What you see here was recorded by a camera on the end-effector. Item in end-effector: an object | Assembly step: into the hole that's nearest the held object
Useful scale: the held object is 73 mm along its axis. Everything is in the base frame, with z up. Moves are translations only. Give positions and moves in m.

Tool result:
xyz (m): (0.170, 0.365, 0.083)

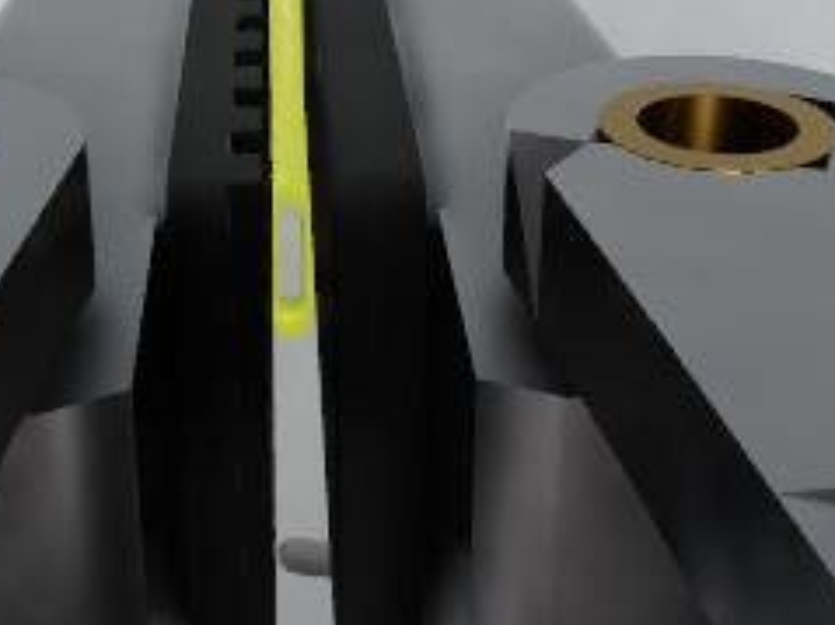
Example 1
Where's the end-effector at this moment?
(0.170, 0.365, 0.083)
